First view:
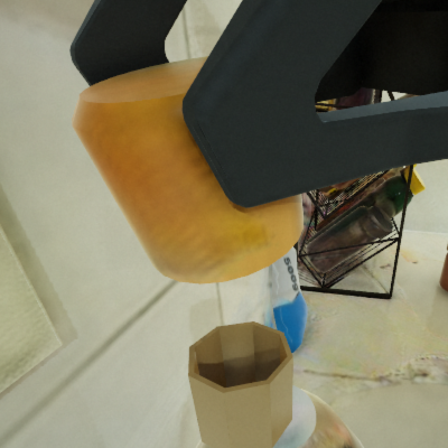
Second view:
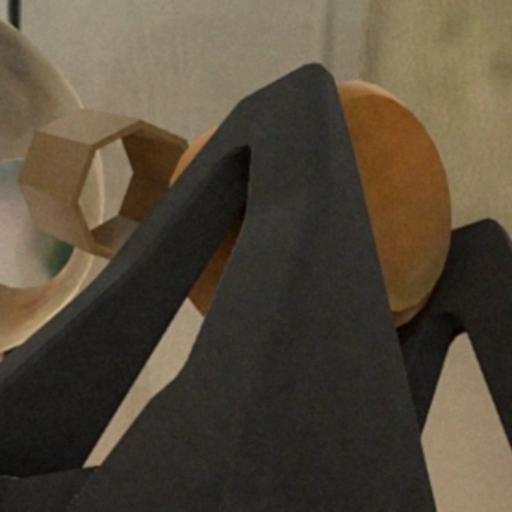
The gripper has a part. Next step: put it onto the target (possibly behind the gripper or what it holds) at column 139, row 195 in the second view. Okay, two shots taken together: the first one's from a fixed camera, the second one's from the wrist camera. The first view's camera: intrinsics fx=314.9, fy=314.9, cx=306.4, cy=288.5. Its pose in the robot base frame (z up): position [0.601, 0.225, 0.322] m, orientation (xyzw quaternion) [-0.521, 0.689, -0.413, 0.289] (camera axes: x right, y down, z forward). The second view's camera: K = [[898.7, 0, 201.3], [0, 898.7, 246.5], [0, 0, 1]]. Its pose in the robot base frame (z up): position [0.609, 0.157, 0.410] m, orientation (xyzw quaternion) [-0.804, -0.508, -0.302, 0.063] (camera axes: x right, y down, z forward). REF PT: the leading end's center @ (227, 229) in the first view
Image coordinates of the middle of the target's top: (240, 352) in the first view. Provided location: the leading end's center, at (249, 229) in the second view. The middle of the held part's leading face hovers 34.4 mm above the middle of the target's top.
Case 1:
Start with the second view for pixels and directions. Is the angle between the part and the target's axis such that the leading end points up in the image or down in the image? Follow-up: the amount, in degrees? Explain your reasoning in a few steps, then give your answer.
Leading end at (249, 229)
20 mm back along its center line: (345, 216)
If it were straight, that would be at (335, 257)
The difference has a component of 42.1 px up in the image
At about 7.17 px/mm, that's 42.1 / 7.17 = 5.9 mm
Its back end leans asin(5.9 / 20) = 17° that way, so its leading end points down in the image
=> Down, 17°
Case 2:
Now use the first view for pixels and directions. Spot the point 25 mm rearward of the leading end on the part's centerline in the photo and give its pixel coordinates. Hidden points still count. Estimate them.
(183, 99)
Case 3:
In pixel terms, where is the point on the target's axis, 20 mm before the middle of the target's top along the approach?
(234, 287)
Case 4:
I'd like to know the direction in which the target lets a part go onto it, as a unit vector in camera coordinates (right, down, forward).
[-0.03, 0.87, 0.49]
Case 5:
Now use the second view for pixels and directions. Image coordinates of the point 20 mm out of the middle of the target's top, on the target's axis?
(198, 214)
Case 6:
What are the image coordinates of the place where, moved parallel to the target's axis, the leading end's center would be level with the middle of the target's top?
(141, 194)
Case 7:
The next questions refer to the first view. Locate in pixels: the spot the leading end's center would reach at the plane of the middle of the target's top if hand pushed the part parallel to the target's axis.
(239, 352)
